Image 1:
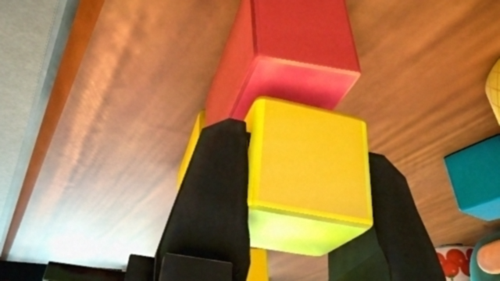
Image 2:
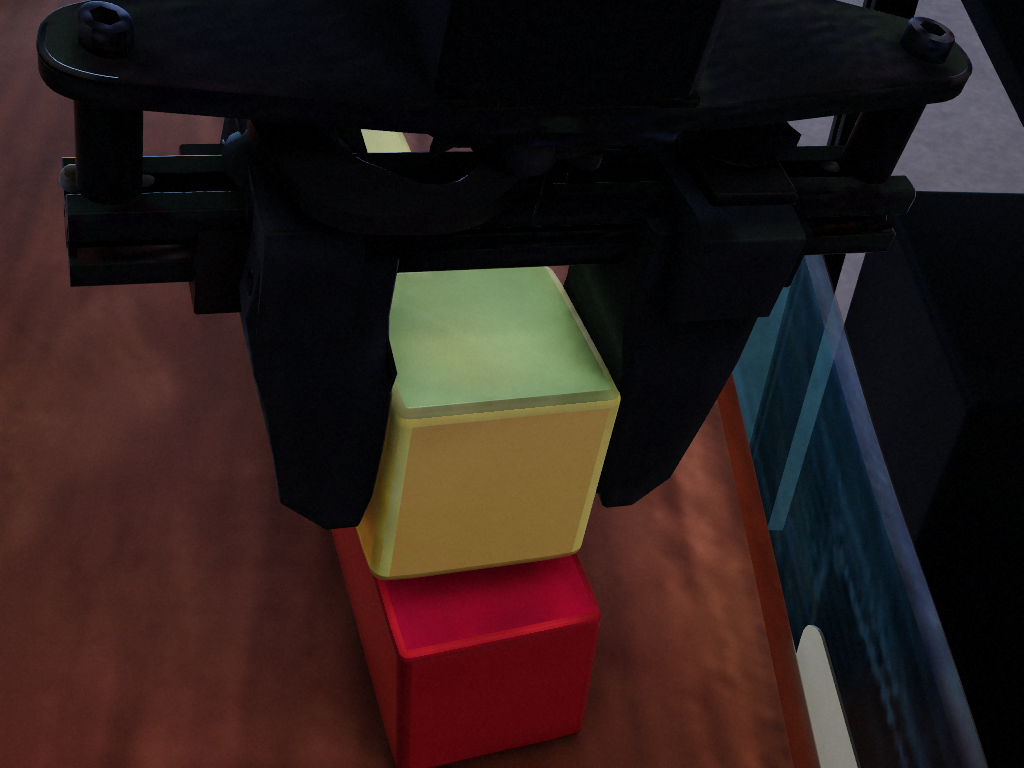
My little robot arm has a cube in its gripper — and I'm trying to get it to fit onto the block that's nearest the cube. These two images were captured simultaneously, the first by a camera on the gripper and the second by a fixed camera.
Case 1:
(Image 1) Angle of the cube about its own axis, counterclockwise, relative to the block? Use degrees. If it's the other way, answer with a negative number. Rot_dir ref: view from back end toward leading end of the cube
1
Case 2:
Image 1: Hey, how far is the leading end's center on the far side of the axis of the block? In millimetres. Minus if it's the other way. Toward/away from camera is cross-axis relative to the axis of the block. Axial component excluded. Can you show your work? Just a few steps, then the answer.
Image 1: leading end at x=293, y=132, block at x=271, y=129
Image 2: leading end at x=450, y=496, block at x=445, y=473
Let g be the gap along the axis, d the offset away from image 1's camera, and s the offset to the right in image 1
s ≈ 6.3 mm
In image 1 it looks 1.3 mm out along the axis: 0.85 g + 0.52 d - 0.01 s = 1.3
In image 2 it looks 0.8 mm across the axis (right is positive): -0.64 d - 0.77 s = 0.8
Solving: g = 7.0 mm, d = -8.8 mm
=> -8.8
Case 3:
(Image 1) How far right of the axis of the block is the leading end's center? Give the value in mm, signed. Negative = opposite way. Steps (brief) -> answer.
Leading end at x=293, y=132, block at x=271, y=129
Gap along the axis ≈ 6.9 mm
Pushed straight on, it lands at x=291, y=111
Its miss has a component of 21.4 px right
Scale that way ≈ 3.42 px/mm
Offset = 21.4 / 3.42 = 6.3 mm
=> 6.3
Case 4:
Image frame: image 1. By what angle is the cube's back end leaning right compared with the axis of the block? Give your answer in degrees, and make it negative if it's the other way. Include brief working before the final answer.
Leading end at x=293, y=132
20 mm back along its center line: x=291, y=200
If it were straight, that would be at x=300, y=200
The difference has a component of 9.1 px left
At about 3.98 px/mm, that's 9.1 / 3.98 = 2.3 mm
Its back end leans asin(2.3 / 20) = 7° that way, so its leading end points right
=> -7
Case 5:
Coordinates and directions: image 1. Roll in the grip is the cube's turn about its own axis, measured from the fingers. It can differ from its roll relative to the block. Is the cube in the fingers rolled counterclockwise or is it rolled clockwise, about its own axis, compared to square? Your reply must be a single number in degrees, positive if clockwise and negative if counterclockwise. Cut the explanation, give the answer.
-1
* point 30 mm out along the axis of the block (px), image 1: x=278, y=225
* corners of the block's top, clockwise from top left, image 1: x=255, y=54, x=366, y=73, x=281, y=177, x=203, y=169
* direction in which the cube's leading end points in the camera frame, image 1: [0.07, -0.86, 0.50]
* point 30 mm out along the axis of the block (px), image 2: x=452, y=321
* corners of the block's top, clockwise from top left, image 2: x=308, y=352, x=483, y=325, x=608, y=617, x=398, y=661
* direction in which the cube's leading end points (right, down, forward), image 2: [-0.16, 0.76, 0.63]
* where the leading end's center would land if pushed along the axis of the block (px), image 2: x=448, y=528
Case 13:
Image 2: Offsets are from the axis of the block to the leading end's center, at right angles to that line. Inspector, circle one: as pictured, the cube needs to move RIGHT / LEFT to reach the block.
Left
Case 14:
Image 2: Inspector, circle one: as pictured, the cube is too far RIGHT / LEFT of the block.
Right
